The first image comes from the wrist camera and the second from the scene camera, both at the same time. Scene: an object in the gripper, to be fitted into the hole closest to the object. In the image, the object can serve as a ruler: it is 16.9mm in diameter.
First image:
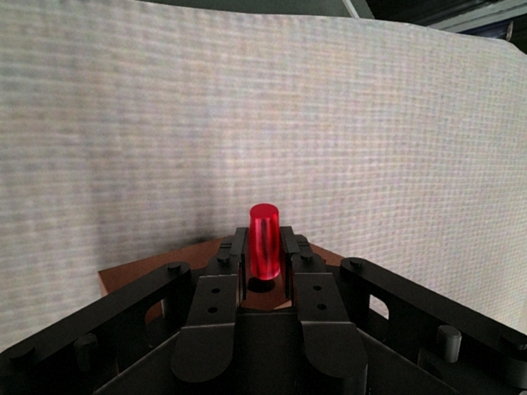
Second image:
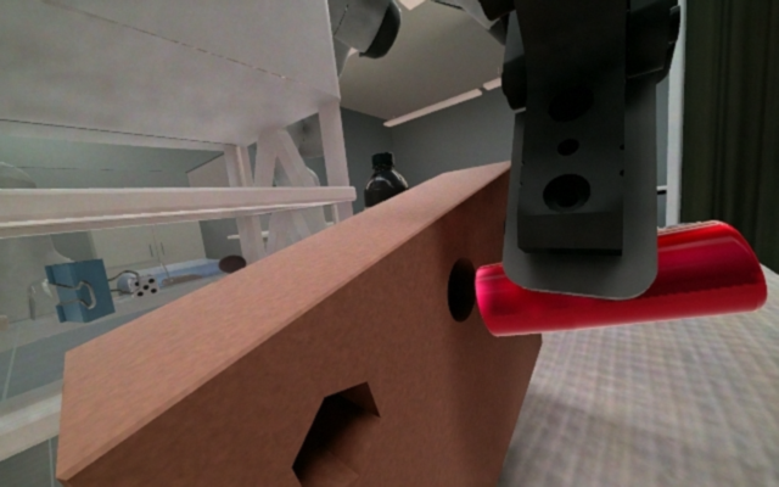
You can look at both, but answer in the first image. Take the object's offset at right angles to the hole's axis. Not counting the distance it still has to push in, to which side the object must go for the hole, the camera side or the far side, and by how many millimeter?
To the camera side, 2.2 mm.
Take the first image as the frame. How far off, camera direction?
2.2 mm too far from the camera.
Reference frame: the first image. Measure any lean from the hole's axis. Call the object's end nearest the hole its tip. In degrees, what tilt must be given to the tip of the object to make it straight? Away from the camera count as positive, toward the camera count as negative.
-16.3°
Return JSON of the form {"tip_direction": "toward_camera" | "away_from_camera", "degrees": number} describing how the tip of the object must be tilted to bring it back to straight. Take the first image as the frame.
{"tip_direction": "toward_camera", "degrees": 16.3}
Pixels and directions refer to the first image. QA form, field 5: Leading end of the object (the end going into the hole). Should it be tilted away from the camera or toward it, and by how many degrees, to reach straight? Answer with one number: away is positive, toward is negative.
-16.3°
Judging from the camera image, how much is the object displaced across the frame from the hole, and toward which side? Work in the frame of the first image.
3.1 mm toward the right
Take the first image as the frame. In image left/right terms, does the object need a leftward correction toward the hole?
Yes
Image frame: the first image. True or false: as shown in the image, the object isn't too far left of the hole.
True
